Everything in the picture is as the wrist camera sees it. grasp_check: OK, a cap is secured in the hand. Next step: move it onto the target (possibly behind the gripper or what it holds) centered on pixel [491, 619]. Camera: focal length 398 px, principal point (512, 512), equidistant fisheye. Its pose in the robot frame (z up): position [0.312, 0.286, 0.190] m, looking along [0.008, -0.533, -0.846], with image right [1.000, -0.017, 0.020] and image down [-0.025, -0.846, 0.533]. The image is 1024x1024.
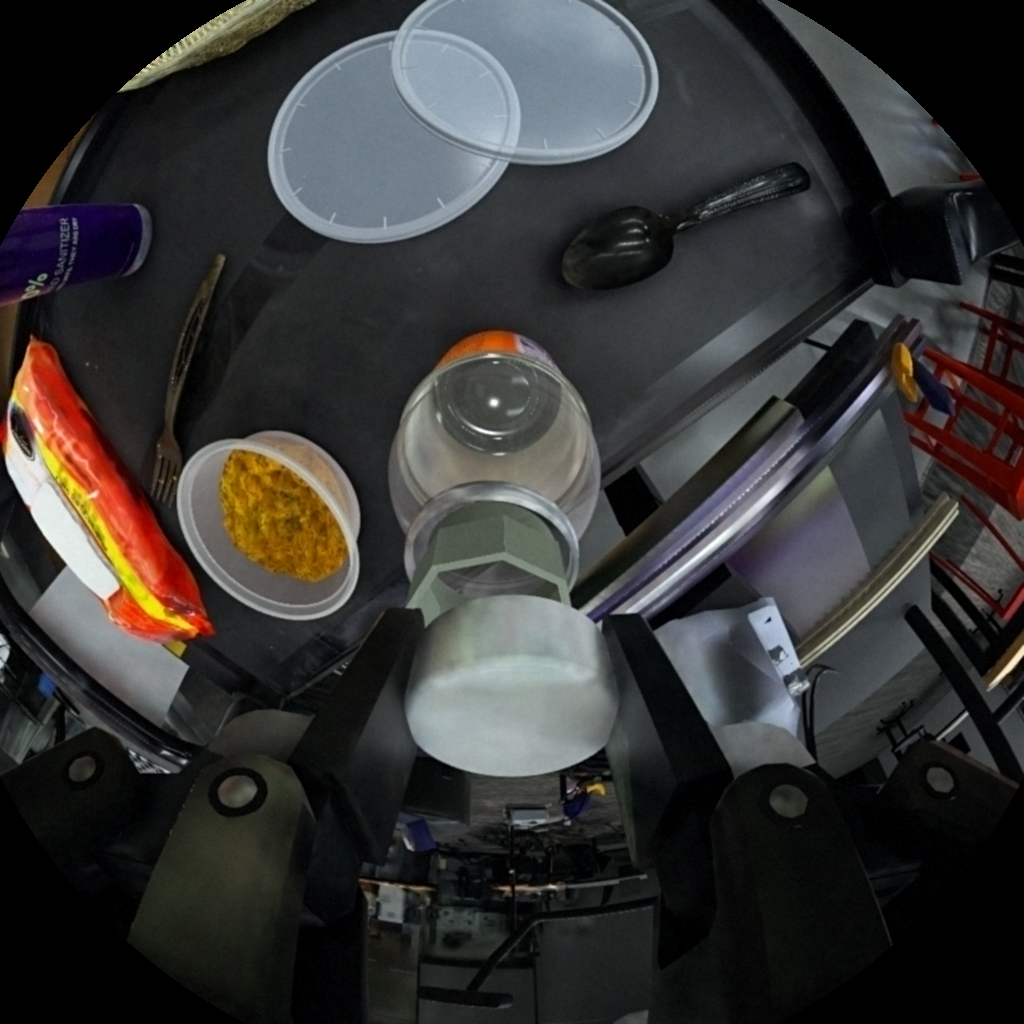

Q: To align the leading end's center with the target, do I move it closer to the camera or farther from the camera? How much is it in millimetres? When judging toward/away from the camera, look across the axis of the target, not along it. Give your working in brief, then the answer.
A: Leading end at (512, 668), target at (491, 619)
Gap along the axis ≈ 4.2 mm
Pushed straight on, it lands at (511, 650)
Its miss has a component of 31.0 px farther from the camera
Scale that way ≈ 3.61 px/mm
Offset = 31.0 / 3.61 = 8.6 mm
Final answer: Closer, 8.6 mm

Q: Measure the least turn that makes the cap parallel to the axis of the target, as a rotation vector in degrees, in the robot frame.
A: [5, 0, 0]

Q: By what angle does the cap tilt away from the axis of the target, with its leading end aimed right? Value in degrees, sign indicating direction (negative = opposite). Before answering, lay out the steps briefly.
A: Leading end at (512, 668)
10 mm back along its center line: (512, 715)
If it were straight, that would be at (513, 717)
The difference has a component of 0.6 px left
At about 6.28 px/mm, that's 0.6 / 6.28 = 0.1 mm
Its rear end leans asin(0.1 / 10) = 1° that way, so its leading end points right
Final answer: 1

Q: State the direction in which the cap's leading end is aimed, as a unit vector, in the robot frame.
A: [0.01, -0.09, -1.00]

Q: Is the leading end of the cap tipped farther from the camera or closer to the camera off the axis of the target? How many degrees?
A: Farther, 5°

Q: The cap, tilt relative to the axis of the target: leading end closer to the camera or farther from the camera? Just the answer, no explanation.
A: Farther

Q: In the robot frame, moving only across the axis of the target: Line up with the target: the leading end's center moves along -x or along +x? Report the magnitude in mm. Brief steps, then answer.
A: Move right ≈ -3.5 mm, along [1.00, -0.03, 0.00]
Move farther from the camera ≈ -8.6 mm, along [-0.03, -1.00, 0.00]
x: -3.5 × 1.0 + -8.6 × -0.03 = -3.2 mm
Final answer: -x, 3.2 mm
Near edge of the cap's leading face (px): (513, 593)
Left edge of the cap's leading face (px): (415, 665)
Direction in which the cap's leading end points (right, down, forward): [-0.01, -0.46, 0.89]
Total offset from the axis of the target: 9.3 mm
